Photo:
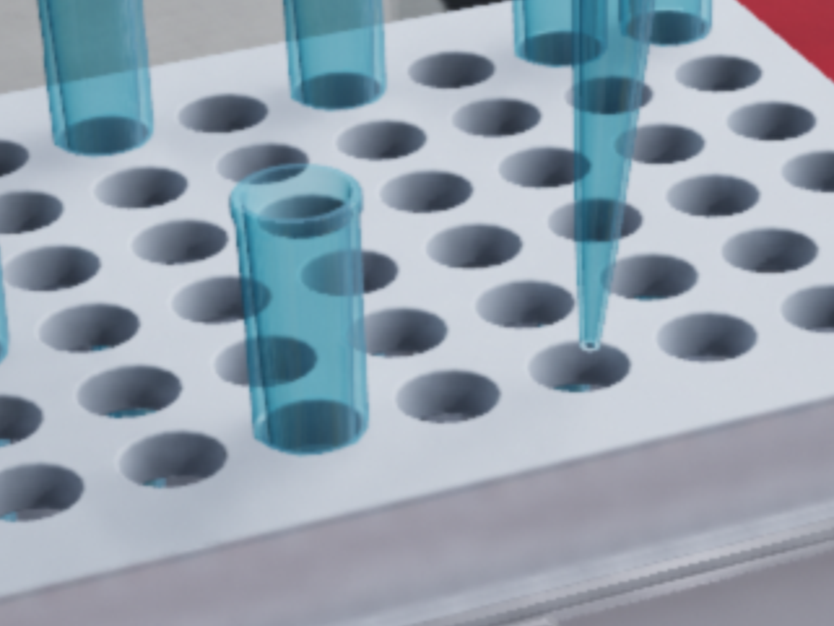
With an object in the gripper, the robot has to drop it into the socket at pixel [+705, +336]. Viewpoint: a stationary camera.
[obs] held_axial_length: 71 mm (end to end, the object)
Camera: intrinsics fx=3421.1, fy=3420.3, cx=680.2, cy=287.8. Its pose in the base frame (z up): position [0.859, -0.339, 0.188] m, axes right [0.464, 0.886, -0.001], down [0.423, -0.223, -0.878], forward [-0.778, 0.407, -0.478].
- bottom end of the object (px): (589, 345)
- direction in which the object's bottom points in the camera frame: [-0.07, 0.83, 0.55]
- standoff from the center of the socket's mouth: 1.6 mm
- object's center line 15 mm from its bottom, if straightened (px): (587, 165)
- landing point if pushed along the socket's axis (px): (590, 364)
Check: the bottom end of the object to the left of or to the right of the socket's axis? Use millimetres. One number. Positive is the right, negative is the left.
-8.7
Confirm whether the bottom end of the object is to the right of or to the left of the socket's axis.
left
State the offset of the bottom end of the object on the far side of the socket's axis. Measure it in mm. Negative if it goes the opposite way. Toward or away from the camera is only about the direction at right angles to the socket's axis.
-4.1
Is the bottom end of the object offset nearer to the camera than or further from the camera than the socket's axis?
nearer
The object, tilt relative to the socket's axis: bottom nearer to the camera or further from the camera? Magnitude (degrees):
further, 4.9°
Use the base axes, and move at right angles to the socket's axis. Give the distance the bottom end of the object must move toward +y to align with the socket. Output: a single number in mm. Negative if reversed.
+9.6
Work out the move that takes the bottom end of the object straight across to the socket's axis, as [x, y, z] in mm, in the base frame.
[0.3, 9.6, 0.0]
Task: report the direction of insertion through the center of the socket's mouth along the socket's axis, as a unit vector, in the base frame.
[0.00, 0.00, -1.00]
